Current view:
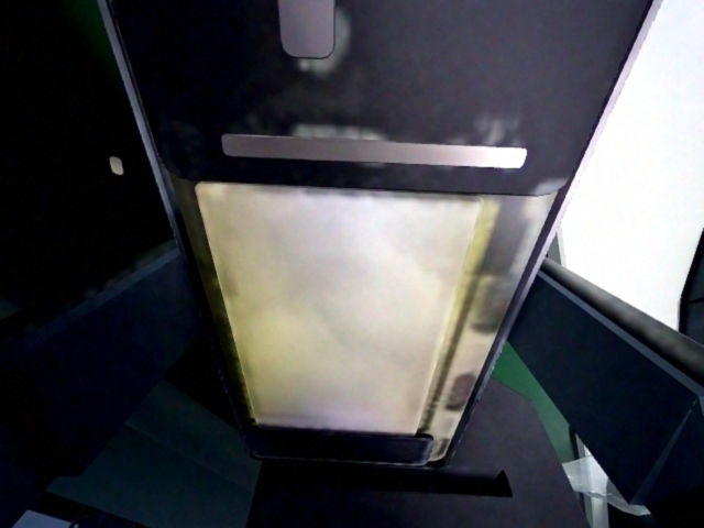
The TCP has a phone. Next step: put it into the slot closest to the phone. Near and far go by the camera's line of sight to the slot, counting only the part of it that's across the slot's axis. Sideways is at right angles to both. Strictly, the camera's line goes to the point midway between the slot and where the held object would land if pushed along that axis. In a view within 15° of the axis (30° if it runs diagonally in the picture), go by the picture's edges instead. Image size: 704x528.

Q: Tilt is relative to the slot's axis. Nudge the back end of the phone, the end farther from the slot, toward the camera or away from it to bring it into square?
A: Toward the camera

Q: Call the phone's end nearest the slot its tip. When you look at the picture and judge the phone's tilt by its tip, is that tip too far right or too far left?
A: The tip is too far right.

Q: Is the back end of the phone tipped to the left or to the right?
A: left

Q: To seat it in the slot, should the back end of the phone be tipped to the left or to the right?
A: right

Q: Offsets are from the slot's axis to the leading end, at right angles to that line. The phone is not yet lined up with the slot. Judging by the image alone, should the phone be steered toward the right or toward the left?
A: Toward the right

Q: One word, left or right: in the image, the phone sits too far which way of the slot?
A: left

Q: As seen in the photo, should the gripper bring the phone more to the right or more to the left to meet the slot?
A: It should bring it more to the right.
